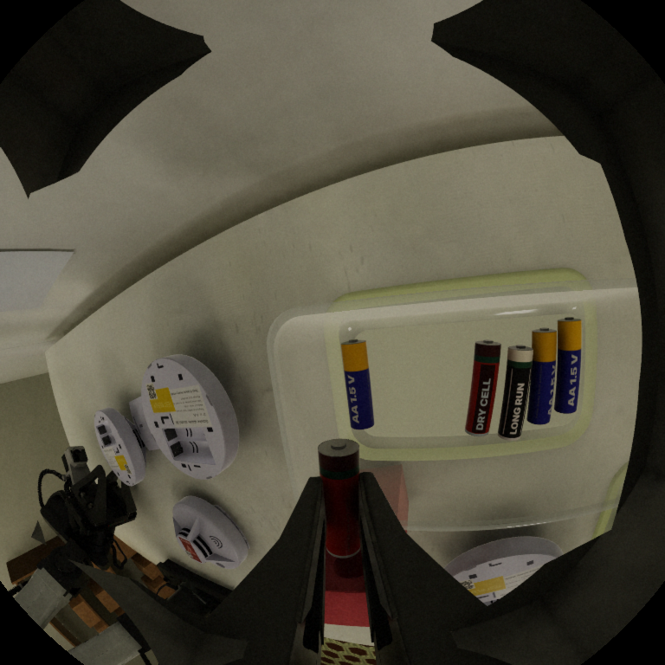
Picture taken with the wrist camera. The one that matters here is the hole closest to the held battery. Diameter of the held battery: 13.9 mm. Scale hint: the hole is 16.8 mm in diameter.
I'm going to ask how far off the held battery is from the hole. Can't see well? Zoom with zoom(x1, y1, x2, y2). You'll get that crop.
zoom(280, 440, 460, 620)
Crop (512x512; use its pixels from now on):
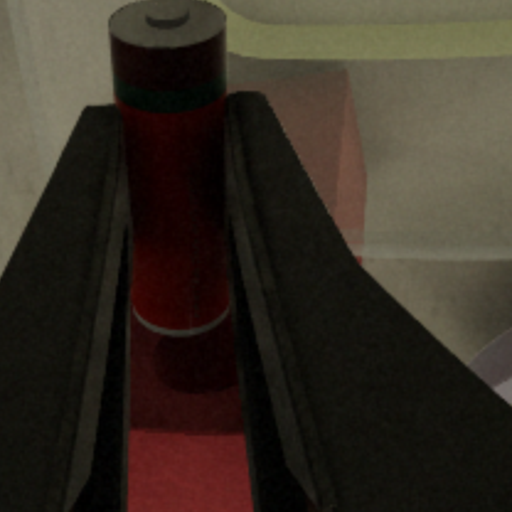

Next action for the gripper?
Swing the held battery's tail end 10.5° to the left and 3.2° away from the viewer, pivoting on its leading end. Shift the held battery 1.1 mm to the right and 3.1 mm toward the viewer. Then push it straight in.

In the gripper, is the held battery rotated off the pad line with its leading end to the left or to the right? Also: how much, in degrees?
right, 0.3°
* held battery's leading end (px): (181, 304)
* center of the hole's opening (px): (207, 352)
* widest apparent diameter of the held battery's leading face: 97 px
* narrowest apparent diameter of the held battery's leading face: 64 px
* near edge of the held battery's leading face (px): (192, 336)
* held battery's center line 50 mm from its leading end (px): (167, 11)
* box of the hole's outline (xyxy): [151, 314, 264, 394]
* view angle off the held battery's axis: 43.6°
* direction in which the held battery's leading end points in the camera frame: [0.05, 1.00, 0.06]
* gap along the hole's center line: 9.2 mm
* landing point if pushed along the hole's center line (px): (195, 341)
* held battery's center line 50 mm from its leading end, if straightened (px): (87, 18)
